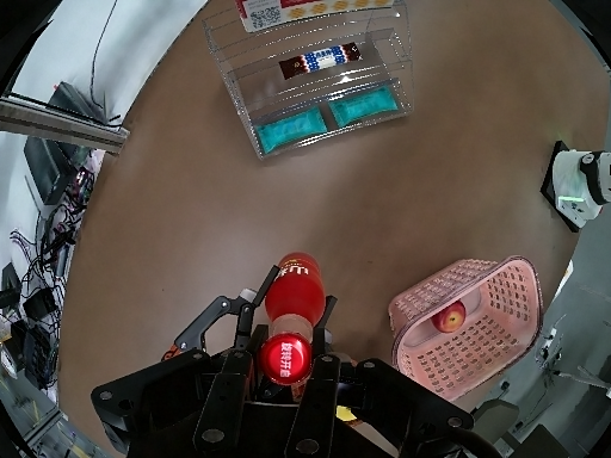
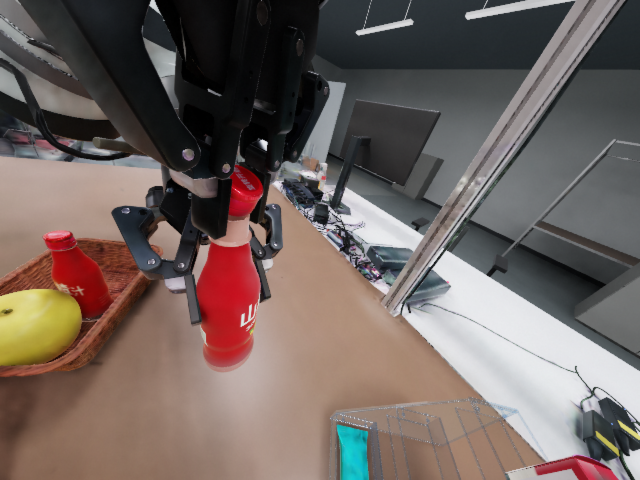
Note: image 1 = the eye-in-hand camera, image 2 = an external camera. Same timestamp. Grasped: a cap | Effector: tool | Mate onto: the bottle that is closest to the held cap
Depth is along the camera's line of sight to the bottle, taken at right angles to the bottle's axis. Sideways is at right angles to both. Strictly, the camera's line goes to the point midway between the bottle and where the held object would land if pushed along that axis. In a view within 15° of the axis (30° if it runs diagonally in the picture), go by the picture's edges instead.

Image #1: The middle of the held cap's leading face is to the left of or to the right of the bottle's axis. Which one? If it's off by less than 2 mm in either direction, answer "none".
none

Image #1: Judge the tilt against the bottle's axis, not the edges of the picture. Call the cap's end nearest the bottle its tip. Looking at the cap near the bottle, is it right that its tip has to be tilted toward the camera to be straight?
Yes

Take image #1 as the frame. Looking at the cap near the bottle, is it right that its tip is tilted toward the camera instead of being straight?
No
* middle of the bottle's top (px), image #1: (289, 347)
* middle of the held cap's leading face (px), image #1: (288, 355)
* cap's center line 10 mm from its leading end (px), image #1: (287, 357)
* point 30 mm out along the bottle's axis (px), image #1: (285, 377)
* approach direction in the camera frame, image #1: [0.02, -0.10, 0.99]
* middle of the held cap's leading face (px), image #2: (231, 200)
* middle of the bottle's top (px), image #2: (231, 212)
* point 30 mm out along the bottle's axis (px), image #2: (232, 167)
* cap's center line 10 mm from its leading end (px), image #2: (237, 189)
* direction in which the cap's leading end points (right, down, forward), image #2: [-0.62, 0.55, 0.57]
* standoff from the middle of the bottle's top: 9.1 mm
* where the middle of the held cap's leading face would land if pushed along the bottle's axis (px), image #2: (231, 212)
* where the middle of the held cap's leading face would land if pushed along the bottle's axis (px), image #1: (289, 347)

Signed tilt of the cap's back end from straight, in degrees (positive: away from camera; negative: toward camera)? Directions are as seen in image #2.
-20°
